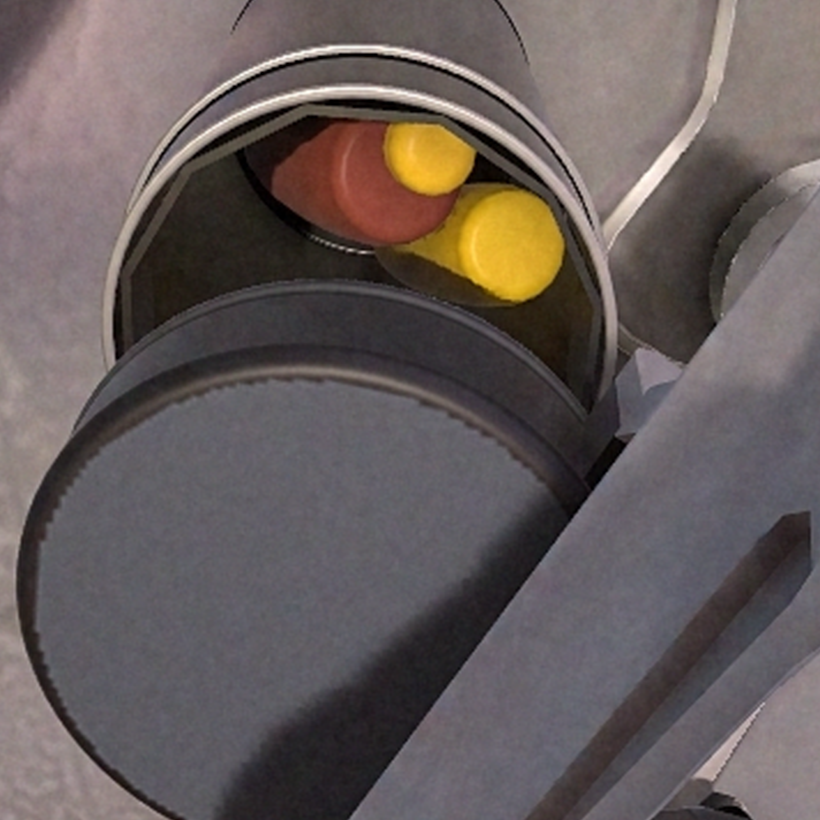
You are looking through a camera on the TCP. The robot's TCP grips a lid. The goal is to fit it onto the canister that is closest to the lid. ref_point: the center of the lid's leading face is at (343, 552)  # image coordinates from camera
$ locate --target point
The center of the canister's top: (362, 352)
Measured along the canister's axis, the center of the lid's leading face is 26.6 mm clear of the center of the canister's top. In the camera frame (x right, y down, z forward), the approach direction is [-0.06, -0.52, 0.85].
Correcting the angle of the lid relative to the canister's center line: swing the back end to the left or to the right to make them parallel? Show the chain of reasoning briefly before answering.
Leading end at (343, 552)
20 mm back along its center line: (325, 628)
If it were straight, that would be at (339, 628)
The difference has a component of 13.8 px to the left
At about 7.56 px/mm, that's 13.8 / 7.56 = 1.8 mm
Its back end leans asin(1.8 / 20) = 5° that way, so its leading end points to the right
Final answer: Right

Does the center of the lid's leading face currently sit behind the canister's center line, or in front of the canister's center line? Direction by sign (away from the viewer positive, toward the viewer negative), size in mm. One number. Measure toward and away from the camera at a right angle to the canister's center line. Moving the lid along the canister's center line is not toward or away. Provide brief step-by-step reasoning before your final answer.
Leading end at (343, 552), canister at (362, 352)
Gap along the axis ≈ 26.6 mm
Pushed straight on, it lands at (348, 470)
Its miss has a component of 118.1 px away from the viewer
Scale that way ≈ 5.78 px/mm
Offset = 118.1 / 5.78 = 20.4 mm
Final answer: 20.4

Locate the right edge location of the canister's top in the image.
(617, 371)

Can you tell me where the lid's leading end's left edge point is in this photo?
(59, 522)

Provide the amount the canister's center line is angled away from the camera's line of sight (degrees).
22°

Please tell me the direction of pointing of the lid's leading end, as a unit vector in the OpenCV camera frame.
[0.04, -0.52, 0.85]
